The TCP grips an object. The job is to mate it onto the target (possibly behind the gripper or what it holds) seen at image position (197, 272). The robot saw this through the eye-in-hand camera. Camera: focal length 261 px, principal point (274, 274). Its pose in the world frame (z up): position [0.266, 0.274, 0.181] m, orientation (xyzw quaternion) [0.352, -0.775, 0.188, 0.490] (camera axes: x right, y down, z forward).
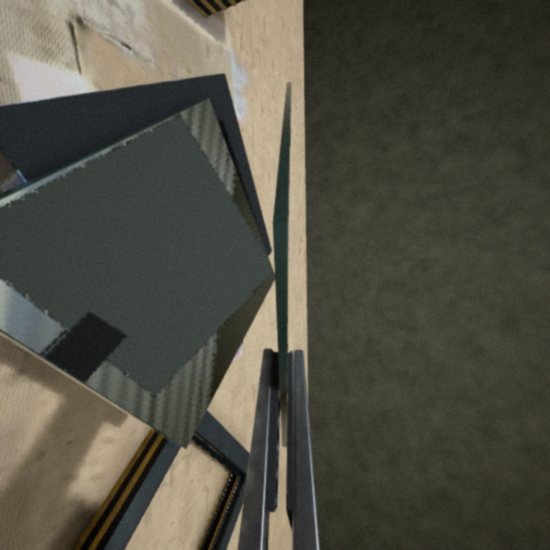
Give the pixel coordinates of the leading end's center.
(284, 262)
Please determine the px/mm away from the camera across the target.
1.1
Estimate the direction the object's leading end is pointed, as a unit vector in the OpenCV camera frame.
[-1.00, -0.01, 0.06]
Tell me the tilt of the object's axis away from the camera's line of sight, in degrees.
89
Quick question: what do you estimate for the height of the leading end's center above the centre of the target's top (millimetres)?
51
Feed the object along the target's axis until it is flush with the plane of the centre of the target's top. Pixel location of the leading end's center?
(218, 260)
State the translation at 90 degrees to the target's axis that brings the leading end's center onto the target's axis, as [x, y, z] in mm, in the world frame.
[6.8, 20.9, 0.0]
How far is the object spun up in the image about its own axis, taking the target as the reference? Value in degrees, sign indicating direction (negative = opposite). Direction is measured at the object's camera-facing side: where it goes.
0
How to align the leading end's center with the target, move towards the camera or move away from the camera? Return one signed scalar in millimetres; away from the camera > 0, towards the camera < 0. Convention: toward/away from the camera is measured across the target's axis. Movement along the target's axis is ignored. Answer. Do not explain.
-20
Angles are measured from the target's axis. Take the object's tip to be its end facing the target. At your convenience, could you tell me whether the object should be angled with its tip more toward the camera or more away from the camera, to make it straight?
Away
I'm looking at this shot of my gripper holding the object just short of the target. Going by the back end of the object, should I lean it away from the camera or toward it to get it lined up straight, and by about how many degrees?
Toward the camera, 24°
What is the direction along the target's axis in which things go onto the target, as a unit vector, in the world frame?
[0.00, 0.00, -1.00]
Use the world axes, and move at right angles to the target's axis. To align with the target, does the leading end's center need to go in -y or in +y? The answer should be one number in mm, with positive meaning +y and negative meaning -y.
21
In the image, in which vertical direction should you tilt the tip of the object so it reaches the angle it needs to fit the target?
Up
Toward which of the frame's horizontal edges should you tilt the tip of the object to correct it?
Toward the top edge
